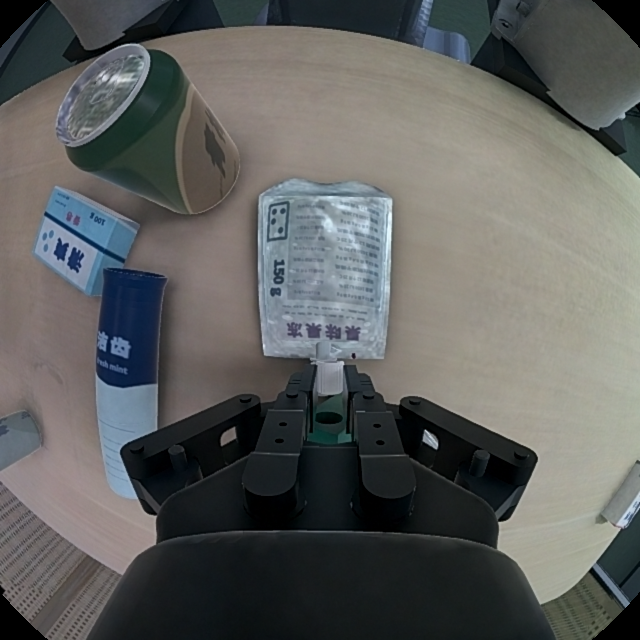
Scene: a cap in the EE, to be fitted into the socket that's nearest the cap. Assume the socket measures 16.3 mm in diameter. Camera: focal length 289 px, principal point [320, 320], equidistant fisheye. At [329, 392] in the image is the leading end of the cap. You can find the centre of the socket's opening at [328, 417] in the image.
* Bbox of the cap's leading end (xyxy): [316, 390, 342, 395]
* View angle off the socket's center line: 64°
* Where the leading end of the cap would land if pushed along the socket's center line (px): [328, 414]
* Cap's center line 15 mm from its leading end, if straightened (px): [330, 366]
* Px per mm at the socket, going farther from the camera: 0.8
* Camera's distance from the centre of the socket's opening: 16.1 cm
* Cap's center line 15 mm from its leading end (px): [330, 365]
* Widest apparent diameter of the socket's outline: 30 px
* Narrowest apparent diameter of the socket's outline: 13 px
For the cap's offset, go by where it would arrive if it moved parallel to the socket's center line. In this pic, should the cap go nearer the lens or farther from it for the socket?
Nearer
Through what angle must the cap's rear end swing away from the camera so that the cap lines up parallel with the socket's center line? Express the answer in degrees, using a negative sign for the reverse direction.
-10
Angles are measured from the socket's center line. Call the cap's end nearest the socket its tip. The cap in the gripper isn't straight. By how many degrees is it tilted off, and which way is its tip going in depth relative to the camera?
10°, tip toward the camera
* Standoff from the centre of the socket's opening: 13.5 mm
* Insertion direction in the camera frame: [-0.03, 0.99, 0.11]
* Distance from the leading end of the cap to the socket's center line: 3.6 mm
